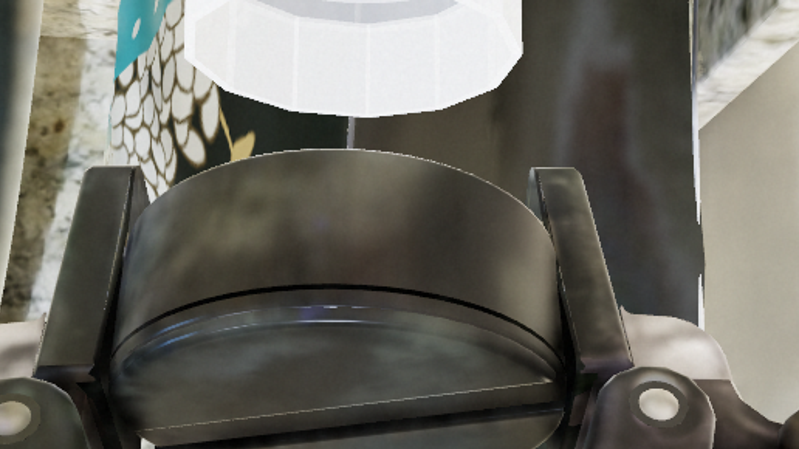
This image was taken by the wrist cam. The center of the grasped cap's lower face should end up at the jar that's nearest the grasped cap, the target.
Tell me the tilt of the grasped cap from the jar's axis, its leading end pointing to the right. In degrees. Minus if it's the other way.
1

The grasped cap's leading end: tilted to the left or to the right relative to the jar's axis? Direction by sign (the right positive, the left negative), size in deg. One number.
1

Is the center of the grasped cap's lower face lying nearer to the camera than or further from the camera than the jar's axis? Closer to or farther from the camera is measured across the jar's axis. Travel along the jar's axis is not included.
Nearer

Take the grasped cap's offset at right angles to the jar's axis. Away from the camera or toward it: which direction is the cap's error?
Toward the camera.

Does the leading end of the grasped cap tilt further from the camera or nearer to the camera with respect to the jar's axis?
Further

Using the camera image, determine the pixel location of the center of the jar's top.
(353, 55)

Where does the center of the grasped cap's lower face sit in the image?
(345, 270)

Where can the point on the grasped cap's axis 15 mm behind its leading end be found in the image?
(342, 380)

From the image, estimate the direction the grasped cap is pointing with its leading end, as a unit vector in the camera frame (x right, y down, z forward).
[-0.03, -0.87, 0.49]

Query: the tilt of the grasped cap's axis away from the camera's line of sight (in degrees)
60

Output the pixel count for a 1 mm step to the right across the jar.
7.2

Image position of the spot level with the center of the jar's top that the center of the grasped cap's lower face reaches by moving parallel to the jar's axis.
(348, 32)
